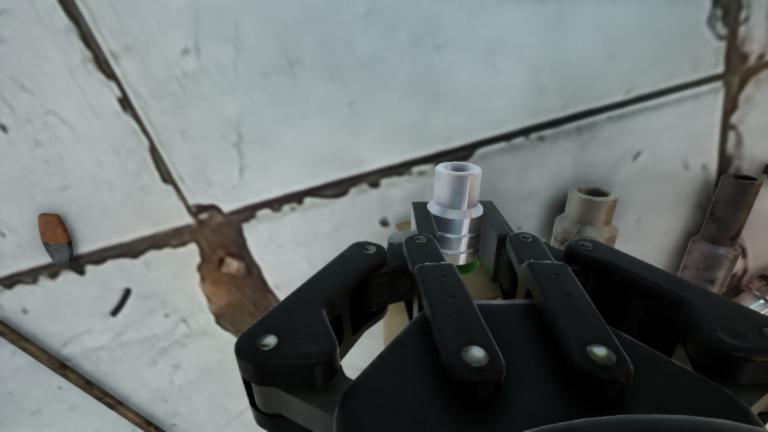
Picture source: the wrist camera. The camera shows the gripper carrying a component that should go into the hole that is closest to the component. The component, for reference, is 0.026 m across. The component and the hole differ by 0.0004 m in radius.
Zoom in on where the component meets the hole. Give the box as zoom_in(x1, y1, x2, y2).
zoom_in(370, 150, 560, 340)
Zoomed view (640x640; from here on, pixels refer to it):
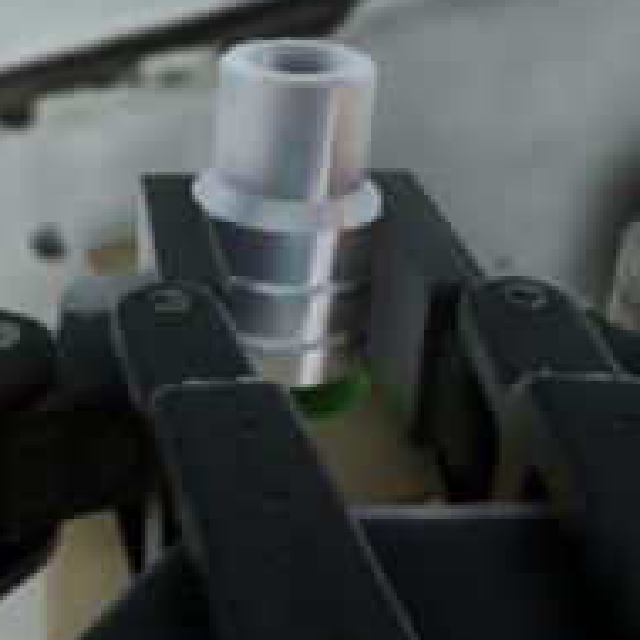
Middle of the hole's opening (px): x=269, y=368
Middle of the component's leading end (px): x=273, y=343
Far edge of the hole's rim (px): x=273, y=323
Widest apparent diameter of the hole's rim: 192 px
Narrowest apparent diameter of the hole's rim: 96 px
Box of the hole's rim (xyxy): [175, 323, 366, 421]
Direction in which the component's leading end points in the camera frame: [0.00, 0.92, 0.40]
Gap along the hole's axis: 3 mm
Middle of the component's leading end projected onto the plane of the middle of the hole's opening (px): x=272, y=359
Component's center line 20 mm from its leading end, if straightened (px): x=283, y=216
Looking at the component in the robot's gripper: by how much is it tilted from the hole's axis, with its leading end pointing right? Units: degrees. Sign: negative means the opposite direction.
0
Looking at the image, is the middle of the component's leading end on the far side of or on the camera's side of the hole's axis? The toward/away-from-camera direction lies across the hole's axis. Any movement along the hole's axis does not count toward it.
Far side
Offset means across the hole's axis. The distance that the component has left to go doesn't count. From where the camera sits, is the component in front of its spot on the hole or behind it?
behind
